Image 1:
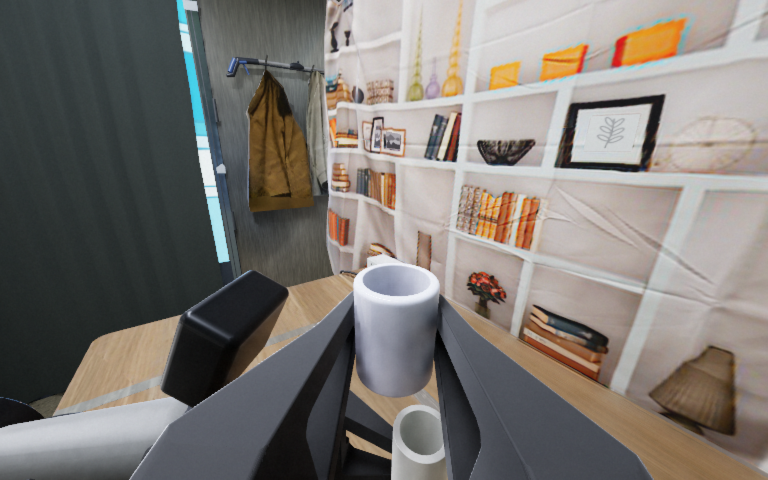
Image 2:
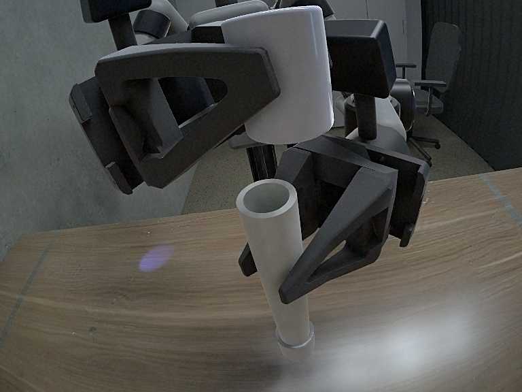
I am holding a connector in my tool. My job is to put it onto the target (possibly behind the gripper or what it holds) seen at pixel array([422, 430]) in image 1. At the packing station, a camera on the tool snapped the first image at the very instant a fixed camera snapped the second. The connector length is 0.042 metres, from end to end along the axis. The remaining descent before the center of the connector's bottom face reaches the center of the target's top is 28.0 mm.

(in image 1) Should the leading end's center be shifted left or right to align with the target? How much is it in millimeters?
Right, 13.7 mm
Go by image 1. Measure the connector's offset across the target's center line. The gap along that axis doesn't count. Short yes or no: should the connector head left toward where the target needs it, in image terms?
No
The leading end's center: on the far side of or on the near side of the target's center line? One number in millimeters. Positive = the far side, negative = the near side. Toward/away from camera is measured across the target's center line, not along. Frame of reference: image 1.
6.2
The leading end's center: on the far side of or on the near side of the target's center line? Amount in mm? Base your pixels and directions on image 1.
Far side, 6.2 mm
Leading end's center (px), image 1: [394, 365]
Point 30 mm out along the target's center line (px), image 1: [426, 376]
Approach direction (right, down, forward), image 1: [-0.01, 0.95, 0.30]
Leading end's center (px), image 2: [289, 124]
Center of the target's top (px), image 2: [265, 196]
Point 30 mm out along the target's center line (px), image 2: [252, 131]
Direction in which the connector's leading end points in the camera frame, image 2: [0.19, 0.78, 0.60]
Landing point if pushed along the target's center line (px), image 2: [297, 183]
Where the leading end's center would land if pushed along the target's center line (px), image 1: [392, 413]
